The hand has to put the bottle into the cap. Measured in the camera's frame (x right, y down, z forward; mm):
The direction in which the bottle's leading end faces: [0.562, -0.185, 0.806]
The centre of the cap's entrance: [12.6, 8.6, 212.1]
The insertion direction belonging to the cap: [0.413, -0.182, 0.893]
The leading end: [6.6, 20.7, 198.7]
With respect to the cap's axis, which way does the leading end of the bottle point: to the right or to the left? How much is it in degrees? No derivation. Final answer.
Right, 10 degrees

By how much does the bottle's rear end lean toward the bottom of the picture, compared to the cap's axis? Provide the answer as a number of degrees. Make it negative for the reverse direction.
1

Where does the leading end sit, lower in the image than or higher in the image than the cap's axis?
Lower

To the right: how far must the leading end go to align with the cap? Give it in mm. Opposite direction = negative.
-0.9
